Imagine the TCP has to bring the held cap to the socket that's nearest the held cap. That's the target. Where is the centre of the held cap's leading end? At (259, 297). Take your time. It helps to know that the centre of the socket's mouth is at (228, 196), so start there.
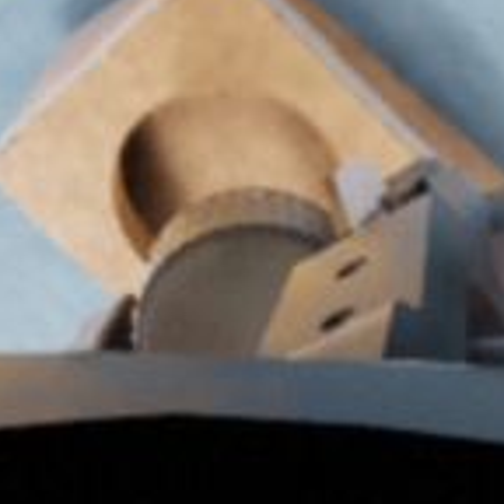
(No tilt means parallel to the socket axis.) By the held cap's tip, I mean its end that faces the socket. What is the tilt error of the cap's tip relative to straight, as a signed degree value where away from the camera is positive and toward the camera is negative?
+9°

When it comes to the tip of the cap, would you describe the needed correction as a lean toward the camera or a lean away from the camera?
Toward

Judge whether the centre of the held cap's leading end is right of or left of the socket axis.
Right

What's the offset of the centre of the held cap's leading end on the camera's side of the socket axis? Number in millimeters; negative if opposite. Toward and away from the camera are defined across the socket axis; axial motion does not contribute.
-4

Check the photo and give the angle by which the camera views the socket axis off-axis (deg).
21 deg

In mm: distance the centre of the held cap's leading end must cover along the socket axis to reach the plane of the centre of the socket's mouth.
27 mm

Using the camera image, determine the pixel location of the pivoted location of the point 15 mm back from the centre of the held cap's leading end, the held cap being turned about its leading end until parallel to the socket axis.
(260, 351)

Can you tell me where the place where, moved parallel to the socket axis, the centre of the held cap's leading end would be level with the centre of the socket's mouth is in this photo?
(256, 219)
